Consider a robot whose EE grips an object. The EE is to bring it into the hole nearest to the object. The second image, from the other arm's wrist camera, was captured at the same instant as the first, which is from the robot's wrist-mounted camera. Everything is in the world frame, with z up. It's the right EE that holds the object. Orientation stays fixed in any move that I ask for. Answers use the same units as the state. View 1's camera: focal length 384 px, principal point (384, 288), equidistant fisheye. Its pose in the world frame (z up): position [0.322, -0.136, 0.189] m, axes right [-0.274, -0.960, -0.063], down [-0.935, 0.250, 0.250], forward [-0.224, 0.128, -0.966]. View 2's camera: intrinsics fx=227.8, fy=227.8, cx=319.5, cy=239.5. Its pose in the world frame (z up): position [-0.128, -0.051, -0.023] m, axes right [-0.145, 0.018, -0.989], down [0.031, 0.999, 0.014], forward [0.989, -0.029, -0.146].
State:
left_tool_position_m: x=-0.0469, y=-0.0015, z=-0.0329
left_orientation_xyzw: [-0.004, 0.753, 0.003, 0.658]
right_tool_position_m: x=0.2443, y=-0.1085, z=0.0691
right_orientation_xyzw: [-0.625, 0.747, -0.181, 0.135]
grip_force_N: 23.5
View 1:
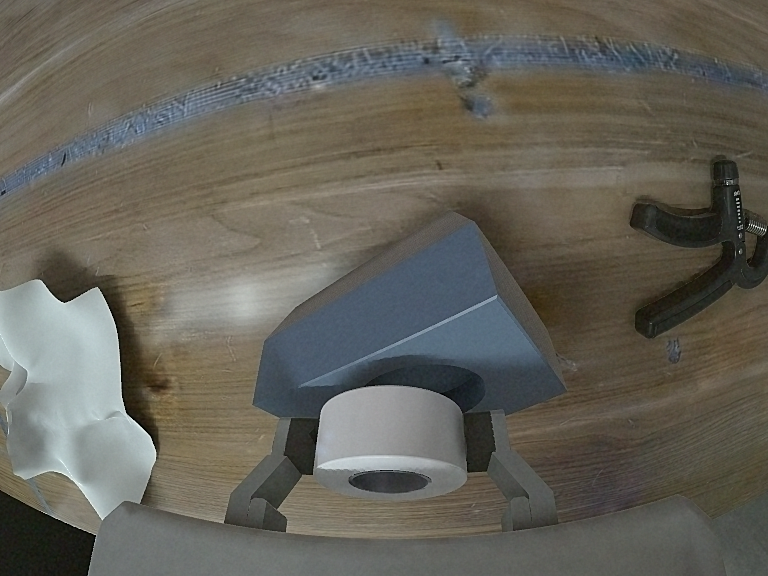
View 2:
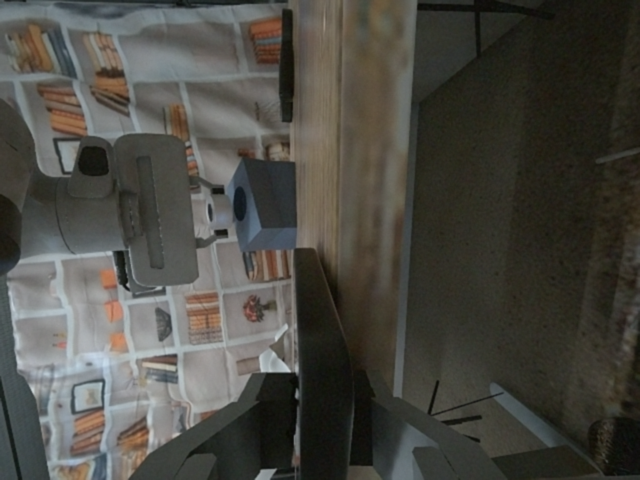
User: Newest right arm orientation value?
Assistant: [-0.625, 0.747, -0.181, 0.135]
